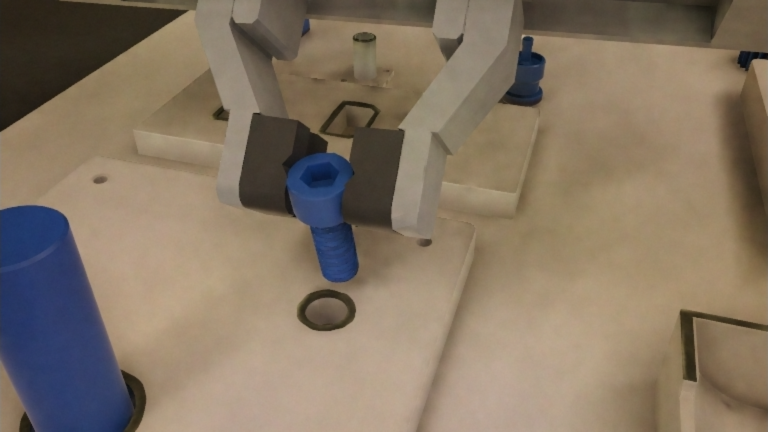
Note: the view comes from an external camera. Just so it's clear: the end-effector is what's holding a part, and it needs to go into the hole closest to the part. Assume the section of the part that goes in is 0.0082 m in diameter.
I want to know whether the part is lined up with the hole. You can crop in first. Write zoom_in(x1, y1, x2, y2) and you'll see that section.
zoom_in(210, 90, 470, 350)
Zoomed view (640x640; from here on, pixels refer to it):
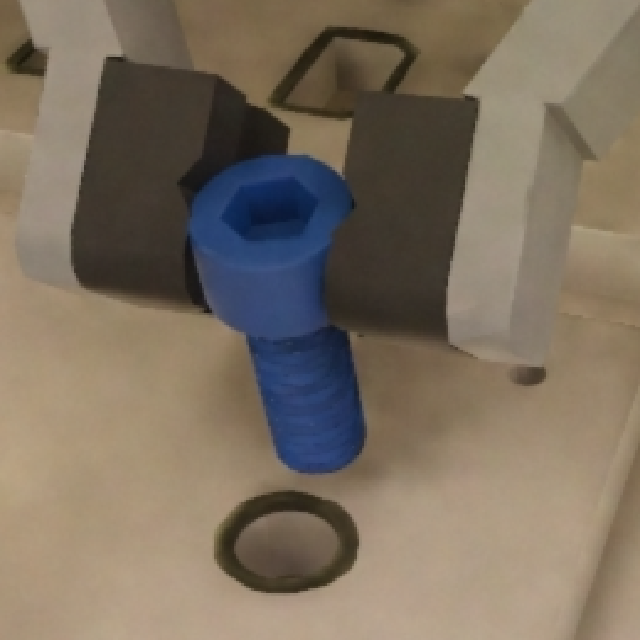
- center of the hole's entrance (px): x=286, y=541
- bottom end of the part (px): x=321, y=441
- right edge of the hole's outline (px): x=339, y=537
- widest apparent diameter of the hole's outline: 105 px
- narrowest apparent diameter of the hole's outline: 73 px
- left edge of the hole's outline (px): x=233, y=545
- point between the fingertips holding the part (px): x=279, y=338
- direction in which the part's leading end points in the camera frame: [0.09, 0.68, 0.72]
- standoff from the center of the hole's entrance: 4.0 mm
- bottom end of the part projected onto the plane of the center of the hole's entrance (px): x=323, y=475
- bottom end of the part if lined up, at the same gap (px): x=283, y=506
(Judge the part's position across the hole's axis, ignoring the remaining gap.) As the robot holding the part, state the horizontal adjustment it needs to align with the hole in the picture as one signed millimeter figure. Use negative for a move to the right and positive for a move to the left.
+3.6 mm
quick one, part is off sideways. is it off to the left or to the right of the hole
to the right
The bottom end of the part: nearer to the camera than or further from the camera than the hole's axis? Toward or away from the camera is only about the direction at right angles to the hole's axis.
further
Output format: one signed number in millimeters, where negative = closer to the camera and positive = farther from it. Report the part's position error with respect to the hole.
8.0
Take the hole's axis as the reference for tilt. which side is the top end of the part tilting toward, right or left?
left
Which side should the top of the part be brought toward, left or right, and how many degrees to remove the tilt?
Right, 6°
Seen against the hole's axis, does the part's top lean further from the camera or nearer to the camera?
nearer
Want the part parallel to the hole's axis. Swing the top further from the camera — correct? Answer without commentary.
yes
